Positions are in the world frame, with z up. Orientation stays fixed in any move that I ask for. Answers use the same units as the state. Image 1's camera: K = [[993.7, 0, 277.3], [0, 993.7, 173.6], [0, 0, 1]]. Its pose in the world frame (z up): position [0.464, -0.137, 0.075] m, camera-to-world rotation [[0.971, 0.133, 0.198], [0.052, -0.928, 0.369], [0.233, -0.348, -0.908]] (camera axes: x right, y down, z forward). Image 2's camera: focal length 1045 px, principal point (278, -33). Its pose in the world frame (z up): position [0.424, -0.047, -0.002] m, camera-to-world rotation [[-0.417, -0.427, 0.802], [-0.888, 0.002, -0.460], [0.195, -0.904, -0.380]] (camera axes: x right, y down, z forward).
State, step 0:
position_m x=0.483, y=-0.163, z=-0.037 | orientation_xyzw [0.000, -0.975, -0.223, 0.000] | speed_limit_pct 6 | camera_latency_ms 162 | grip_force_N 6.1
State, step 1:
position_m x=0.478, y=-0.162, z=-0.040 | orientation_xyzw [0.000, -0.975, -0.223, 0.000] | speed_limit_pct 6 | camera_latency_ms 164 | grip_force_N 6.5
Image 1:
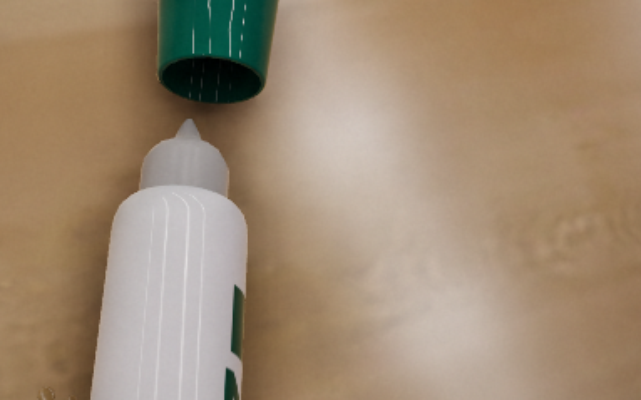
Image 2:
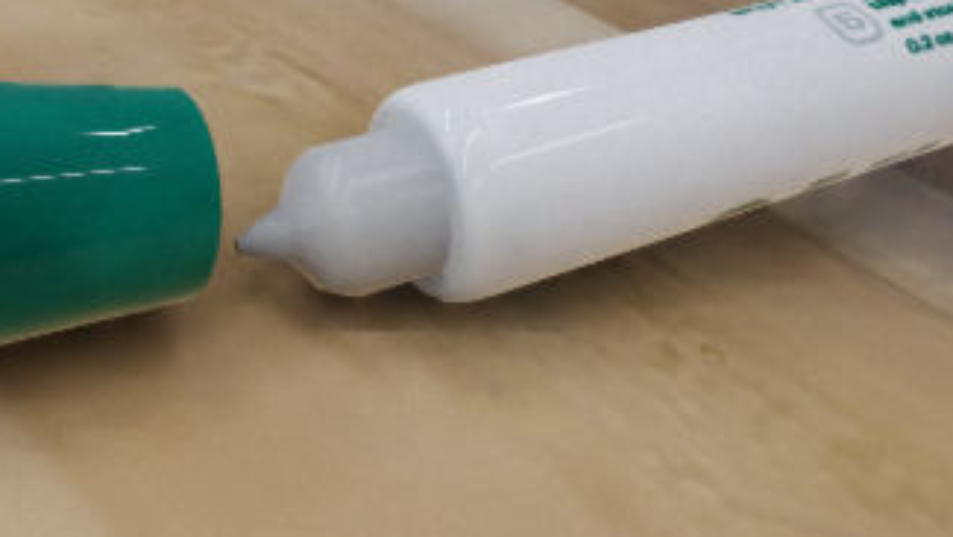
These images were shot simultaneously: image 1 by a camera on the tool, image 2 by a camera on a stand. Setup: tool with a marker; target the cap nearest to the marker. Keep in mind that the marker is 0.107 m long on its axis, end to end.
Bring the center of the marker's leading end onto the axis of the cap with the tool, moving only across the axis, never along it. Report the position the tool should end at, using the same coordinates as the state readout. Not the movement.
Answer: x=0.480, y=-0.162, z=-0.036
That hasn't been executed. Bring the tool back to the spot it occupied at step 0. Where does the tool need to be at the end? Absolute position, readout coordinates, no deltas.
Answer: x=0.483, y=-0.163, z=-0.037
